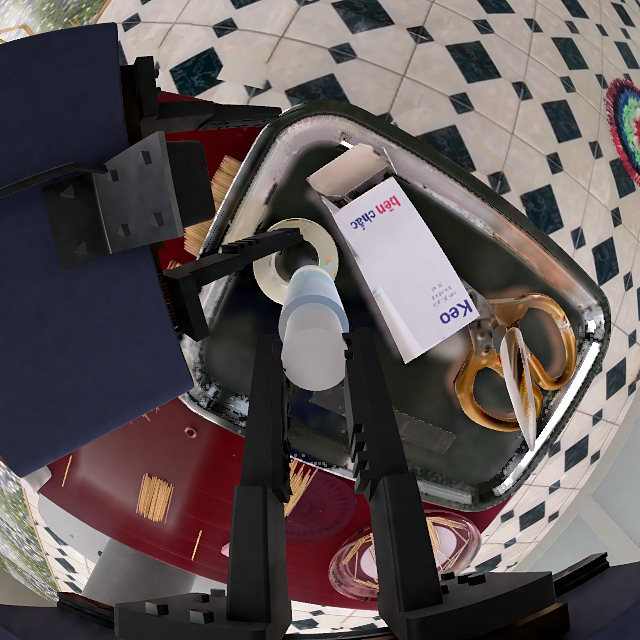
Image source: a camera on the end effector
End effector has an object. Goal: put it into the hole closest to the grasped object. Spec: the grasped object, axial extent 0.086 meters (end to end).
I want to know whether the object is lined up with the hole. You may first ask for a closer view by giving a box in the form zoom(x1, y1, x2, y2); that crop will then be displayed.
zoom(240, 210, 400, 370)
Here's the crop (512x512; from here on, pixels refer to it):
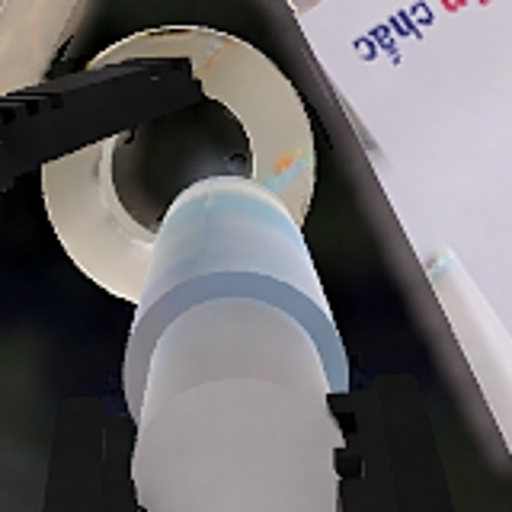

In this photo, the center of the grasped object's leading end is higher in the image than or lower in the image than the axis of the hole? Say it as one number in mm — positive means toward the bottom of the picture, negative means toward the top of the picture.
11

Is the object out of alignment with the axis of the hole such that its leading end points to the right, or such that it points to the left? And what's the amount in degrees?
0 deg

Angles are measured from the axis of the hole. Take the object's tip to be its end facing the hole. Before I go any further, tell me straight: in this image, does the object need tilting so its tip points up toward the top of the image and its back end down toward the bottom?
No

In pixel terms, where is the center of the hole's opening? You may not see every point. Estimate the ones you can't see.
(176, 168)

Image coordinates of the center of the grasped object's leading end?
(228, 243)

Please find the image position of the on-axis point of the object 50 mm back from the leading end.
(233, 340)

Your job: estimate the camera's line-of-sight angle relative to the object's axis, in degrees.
12 deg

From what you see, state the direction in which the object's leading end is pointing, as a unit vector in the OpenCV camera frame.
[-0.03, -0.31, 0.95]

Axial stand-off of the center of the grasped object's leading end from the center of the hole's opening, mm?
Hard to tell from nearly end-on: probably 8 to 27 mm. A side view would help.

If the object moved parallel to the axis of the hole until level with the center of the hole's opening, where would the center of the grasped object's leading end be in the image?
(228, 230)
